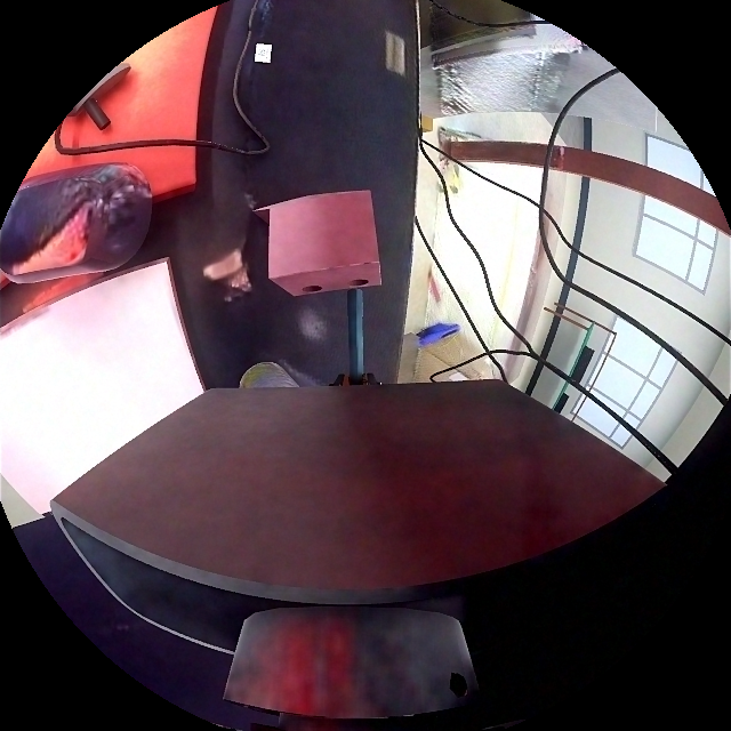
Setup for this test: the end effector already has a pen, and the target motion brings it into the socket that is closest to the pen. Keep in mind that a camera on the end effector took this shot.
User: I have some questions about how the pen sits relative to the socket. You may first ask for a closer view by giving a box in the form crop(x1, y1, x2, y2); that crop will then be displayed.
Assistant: crop(300, 250, 420, 370)
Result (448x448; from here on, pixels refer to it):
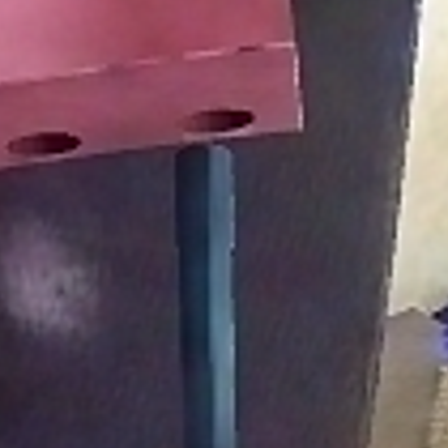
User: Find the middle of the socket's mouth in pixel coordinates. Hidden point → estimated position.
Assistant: (215, 121)
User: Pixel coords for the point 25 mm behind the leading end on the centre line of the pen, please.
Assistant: (205, 272)
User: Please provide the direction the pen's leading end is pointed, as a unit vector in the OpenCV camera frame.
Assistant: [-0.03, -1.00, 0.07]
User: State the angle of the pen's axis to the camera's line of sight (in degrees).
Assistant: 70
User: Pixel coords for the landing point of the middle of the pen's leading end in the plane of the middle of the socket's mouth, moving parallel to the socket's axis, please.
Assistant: (200, 123)
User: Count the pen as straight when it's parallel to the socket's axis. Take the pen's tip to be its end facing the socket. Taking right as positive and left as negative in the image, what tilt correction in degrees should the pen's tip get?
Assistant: -4°
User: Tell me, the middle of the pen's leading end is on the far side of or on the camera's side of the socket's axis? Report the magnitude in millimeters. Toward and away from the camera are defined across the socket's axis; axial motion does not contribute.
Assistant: Hard to tell from this view: probably between 9.0 mm to the camera's side and 3.0 mm to the far side. A closer look or another angle would help.
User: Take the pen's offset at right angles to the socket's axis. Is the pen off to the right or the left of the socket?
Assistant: It's off to the left.
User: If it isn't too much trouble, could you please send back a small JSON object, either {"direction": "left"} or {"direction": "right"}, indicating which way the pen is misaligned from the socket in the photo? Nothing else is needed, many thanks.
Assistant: {"direction": "left"}
